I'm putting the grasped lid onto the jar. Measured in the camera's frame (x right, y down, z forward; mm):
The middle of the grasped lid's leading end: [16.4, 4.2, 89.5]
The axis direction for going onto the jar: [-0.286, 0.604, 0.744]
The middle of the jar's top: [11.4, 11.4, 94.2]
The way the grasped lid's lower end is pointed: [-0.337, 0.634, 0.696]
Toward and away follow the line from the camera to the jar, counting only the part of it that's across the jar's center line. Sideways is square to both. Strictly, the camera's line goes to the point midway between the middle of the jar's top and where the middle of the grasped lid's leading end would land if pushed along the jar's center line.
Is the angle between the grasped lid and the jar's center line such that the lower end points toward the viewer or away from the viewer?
Toward
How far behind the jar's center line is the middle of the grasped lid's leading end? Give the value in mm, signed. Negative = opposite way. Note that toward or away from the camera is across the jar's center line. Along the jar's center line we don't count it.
4
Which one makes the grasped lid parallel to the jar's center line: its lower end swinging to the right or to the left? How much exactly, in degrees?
Right, 1 degree
